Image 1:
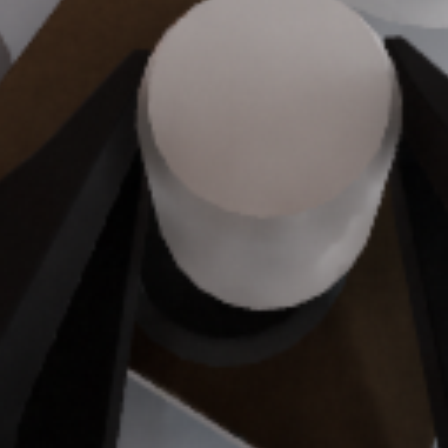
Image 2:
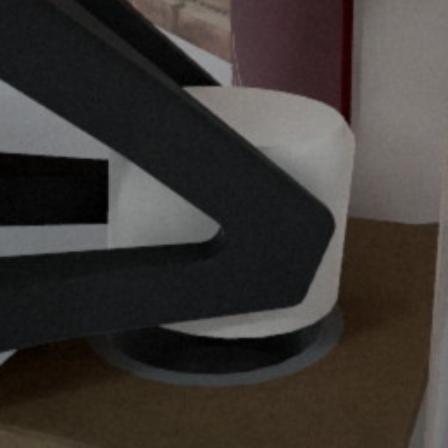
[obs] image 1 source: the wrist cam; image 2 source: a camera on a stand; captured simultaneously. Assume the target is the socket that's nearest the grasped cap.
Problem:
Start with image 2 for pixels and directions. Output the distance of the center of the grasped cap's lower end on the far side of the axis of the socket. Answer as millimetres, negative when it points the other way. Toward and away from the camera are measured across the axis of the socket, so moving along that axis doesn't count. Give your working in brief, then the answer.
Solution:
Image 2: lower end at [222, 281], socket at [212, 316]
Image 1: lower end at [266, 175], socket at [232, 203]
Let g be the gap along the axis, d the offset away from image 2's camera, and s the offset to the right in image 2
s ≈ 1.9 mm
In image 2 it looks 5.5 mm out along the axis: 0.87 g + 0.5 d = 5.5
In image 1 it looks 5.7 mm across the axis (right is positive): -0.99 d + 0.13 s = 5.7
Solving: g = 9.5 mm, d = -5.5 mm
Final answer: -5.5

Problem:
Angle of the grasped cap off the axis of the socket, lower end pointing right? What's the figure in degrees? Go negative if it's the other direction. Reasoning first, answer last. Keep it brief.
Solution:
Lower end at [222, 281]
20 mm back along its center line: [226, 167]
If it were straight, that would be at [217, 168]
The difference has a component of 9.2 px right
At about 6.38 px/mm, that's 9.2 / 6.38 = 1.4 mm
Its top leans asin(1.4 / 20) = 4° that way, so its lower end points left
Final answer: -4

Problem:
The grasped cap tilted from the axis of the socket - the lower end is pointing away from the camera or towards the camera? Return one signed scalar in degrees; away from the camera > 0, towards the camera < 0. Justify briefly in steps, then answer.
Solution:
If it were straight, the grasped cap would be seen about 62° from end-on
It's seen about 63° from end-on
Its top leans 63 - 62 = 1° away from the camera, so its lower end points towards the camera
Final answer: -1

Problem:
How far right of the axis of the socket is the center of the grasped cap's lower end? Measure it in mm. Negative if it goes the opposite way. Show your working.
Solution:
Lower end at [222, 281], socket at [212, 316]
Gap along the axis ≈ 9.6 mm
Pushed straight in, it lands at [223, 332]
Its miss has a component of 11.0 px right
Scale that way ≈ 5.81 px/mm
Offset = 11.0 / 5.81 = 1.9 mm
Final answer: 1.9
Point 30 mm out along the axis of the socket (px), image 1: [228, 138]
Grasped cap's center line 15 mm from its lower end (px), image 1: [267, 134]
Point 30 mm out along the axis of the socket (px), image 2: [205, 154]
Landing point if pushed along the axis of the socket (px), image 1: [265, 194]
